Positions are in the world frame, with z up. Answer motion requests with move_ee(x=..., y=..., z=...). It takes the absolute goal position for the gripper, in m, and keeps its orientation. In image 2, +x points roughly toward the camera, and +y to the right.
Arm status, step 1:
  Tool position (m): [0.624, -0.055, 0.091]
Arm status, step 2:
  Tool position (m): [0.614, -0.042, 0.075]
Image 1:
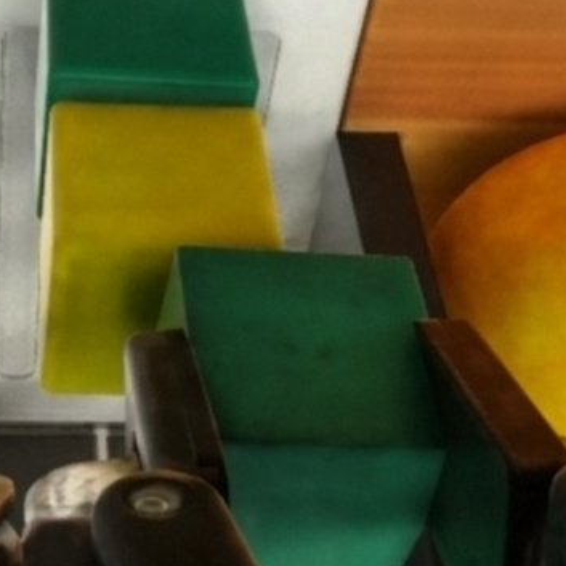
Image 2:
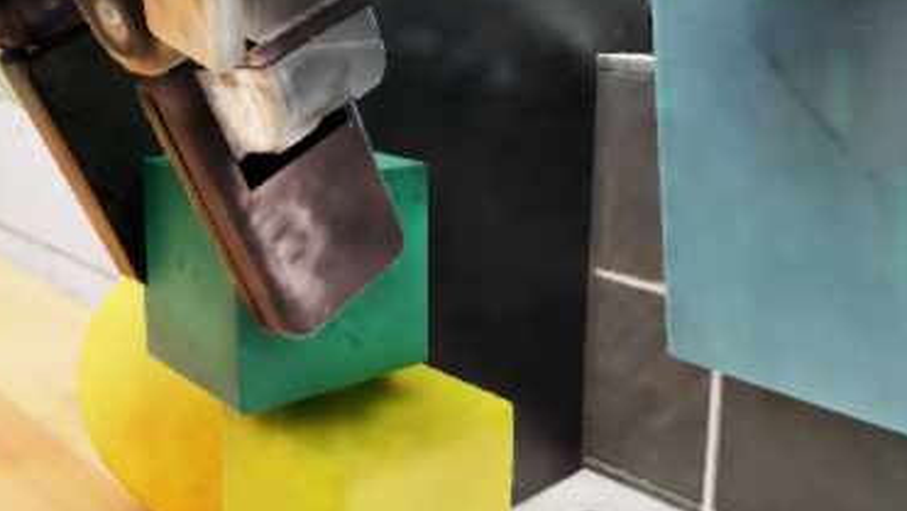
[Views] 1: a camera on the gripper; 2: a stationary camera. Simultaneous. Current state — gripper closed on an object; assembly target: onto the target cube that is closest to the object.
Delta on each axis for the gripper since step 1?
[-0.010, 0.013, -0.016]
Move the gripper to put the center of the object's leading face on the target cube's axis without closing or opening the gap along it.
move_ee(x=0.621, y=-0.029, z=0.075)
